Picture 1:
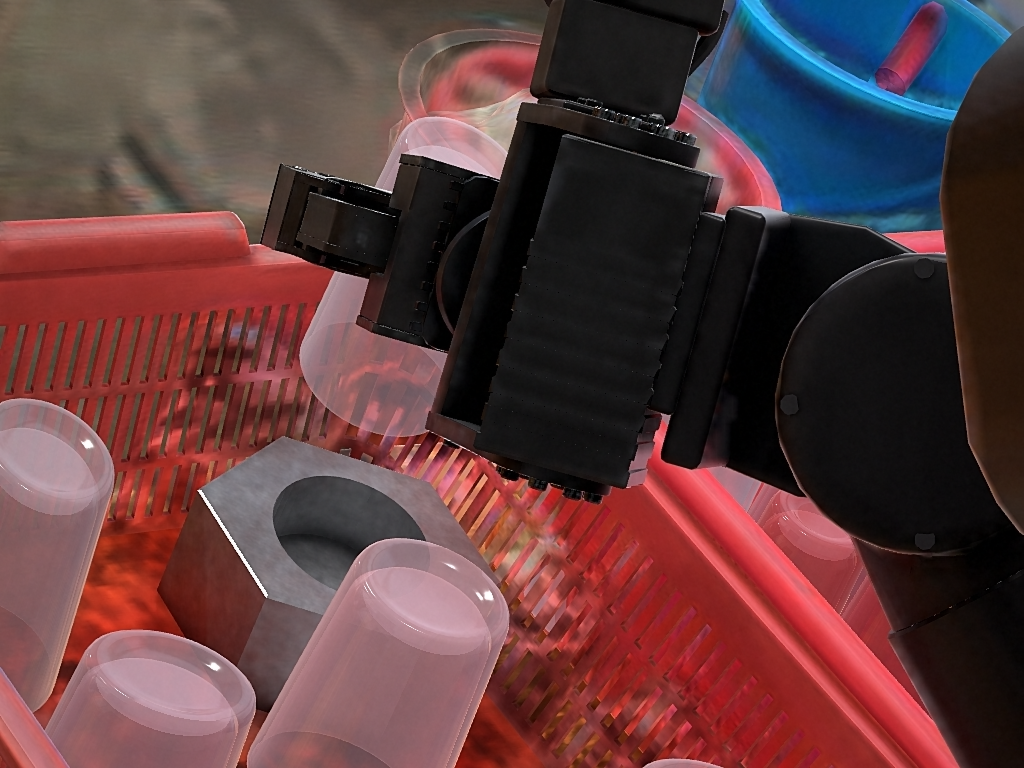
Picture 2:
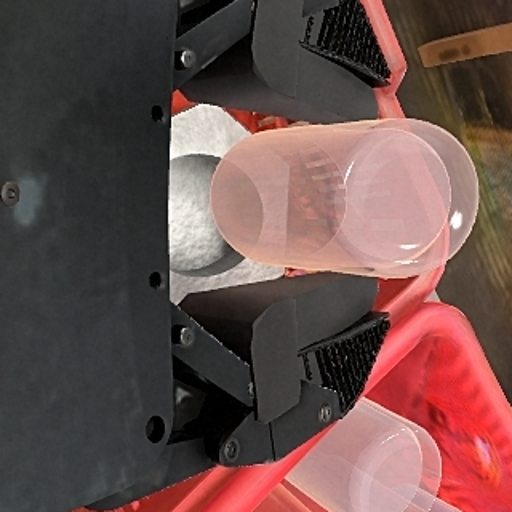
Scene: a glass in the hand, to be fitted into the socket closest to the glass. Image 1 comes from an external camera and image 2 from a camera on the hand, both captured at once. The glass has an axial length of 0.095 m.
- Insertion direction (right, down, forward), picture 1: [-0.36, 0.78, 0.51]
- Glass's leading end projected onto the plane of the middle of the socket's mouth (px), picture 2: [237, 194]
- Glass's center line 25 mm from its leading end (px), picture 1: [399, 322]
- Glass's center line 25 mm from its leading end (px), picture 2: [309, 198]
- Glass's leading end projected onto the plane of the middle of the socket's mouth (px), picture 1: [324, 495]
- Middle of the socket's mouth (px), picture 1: [351, 536]
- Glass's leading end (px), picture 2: [282, 197]
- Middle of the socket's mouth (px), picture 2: [201, 215]
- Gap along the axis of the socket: 52.6 mm
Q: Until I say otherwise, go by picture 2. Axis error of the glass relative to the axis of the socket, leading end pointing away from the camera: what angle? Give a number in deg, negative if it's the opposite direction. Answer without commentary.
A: 2
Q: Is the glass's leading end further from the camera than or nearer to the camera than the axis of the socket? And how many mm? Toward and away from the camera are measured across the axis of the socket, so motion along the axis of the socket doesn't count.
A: Further, 18.7 mm
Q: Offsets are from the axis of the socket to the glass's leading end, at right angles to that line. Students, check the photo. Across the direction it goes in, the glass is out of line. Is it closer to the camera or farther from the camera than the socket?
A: Farther
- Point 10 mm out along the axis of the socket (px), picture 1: [361, 514]
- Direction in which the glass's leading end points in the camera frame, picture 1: [-0.35, 0.77, 0.54]
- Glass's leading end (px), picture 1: [374, 378]
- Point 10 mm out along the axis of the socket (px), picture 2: [207, 216]
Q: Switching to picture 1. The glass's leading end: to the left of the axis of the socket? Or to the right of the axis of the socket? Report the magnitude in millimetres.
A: Left, 14.5 mm
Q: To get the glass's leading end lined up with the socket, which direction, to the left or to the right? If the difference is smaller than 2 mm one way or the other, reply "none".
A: Right
